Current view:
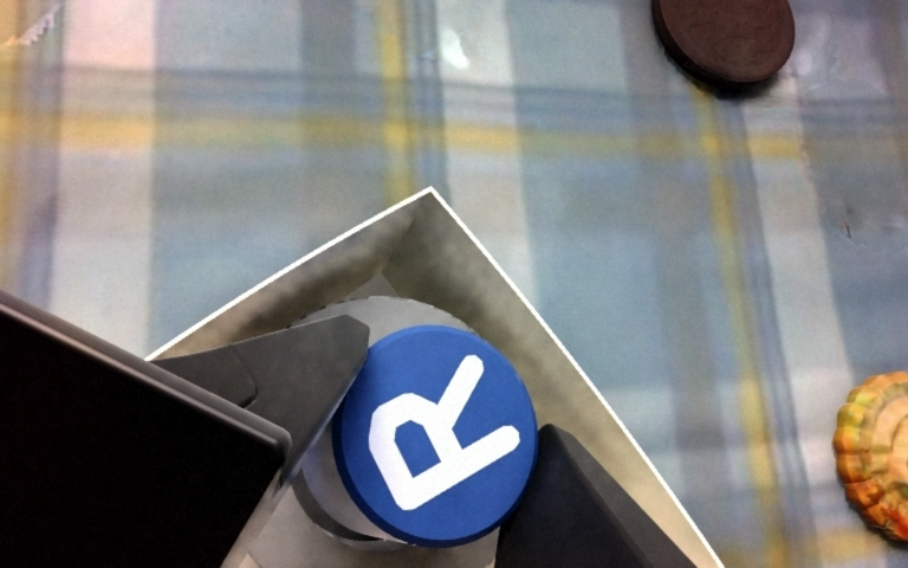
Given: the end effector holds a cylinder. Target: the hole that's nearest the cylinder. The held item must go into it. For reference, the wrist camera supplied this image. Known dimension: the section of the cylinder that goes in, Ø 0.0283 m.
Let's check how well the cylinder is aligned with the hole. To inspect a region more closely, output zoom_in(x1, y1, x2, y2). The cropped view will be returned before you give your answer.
zoom_in(150, 148, 570, 568)
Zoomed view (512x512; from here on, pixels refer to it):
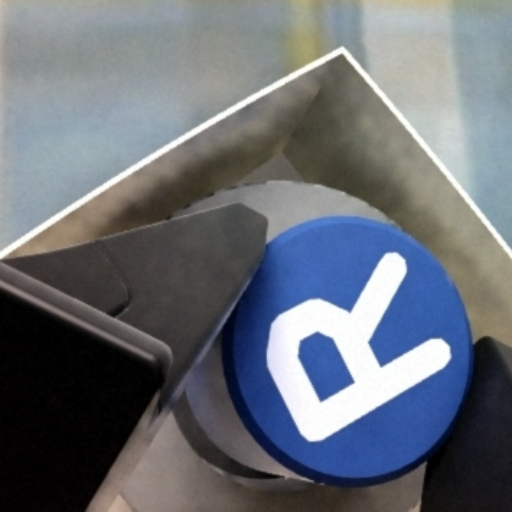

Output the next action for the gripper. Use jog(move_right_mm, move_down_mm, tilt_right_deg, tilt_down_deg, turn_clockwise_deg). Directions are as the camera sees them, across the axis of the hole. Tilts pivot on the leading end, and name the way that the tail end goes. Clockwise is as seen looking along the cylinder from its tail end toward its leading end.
jog(0.2, 0.4, -5, 2, 0)

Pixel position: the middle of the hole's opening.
[285, 366]

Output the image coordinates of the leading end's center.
[287, 363]

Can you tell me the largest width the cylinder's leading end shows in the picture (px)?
215

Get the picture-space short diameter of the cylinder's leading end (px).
202

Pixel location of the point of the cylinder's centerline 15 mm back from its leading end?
[317, 355]

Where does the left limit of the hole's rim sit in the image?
[164, 366]

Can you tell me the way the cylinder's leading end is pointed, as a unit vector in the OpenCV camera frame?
[-0.33, 0.26, 0.91]

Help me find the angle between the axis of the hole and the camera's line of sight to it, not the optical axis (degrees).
9

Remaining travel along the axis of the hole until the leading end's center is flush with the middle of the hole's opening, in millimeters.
Unclear when looking along the axis: roughly 0 to 8 mm. A look from the side would settle it.

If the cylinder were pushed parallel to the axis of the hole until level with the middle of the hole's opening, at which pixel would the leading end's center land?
[283, 363]

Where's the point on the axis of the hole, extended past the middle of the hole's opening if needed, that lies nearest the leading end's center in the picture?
[288, 366]

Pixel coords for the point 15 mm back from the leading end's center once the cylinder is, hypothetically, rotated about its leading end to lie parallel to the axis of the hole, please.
[307, 359]
